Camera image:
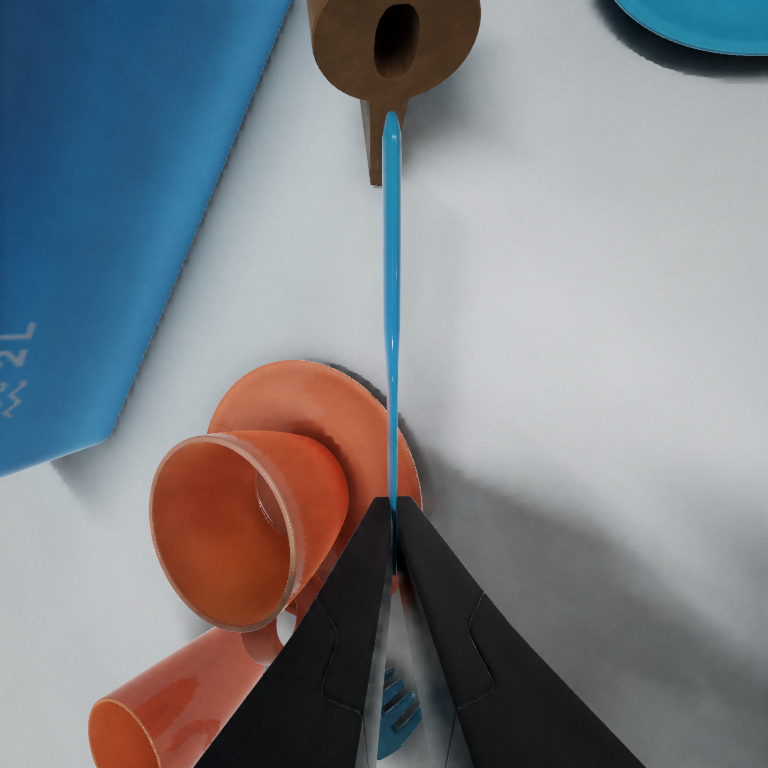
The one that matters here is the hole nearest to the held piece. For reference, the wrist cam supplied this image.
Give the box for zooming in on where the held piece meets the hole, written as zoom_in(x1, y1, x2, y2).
zoom_in(180, 0, 620, 440)
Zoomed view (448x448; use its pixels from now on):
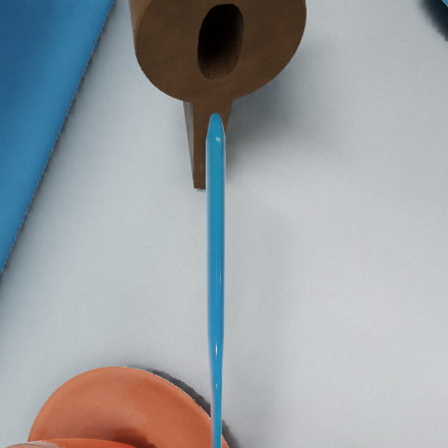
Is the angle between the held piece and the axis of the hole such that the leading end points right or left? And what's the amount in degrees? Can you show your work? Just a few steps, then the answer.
Leading end at (215, 116)
50 mm back along its center line: (215, 362)
If it were straight, that would be at (245, 362)
The difference has a component of 32.2 px left
At about 4.62 px/mm, that's 32.2 / 4.62 = 7.0 mm
Its tail end leans asin(7.0 / 50) = 8° that way, so its leading end points right
Answer: right, 8 degrees
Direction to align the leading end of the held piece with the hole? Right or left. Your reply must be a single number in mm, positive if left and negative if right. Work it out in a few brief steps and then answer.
Leading end at (215, 116), hole at (220, 45)
Gap along the axis ≈ 10.3 mm
Pushed straight in, it lands at (208, 65)
Its miss has a component of 13.5 px left
Scale that way ≈ 5.16 px/mm
Offset = 13.5 / 5.16 = 2.6 mm
Answer: -2.6
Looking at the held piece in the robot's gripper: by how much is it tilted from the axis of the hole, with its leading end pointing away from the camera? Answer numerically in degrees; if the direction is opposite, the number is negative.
-9
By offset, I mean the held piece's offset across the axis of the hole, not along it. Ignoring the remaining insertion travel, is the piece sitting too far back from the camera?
Yes.
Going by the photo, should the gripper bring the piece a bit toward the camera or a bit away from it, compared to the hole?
A bit toward the camera, 4.1 mm.
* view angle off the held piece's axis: 68 degrees
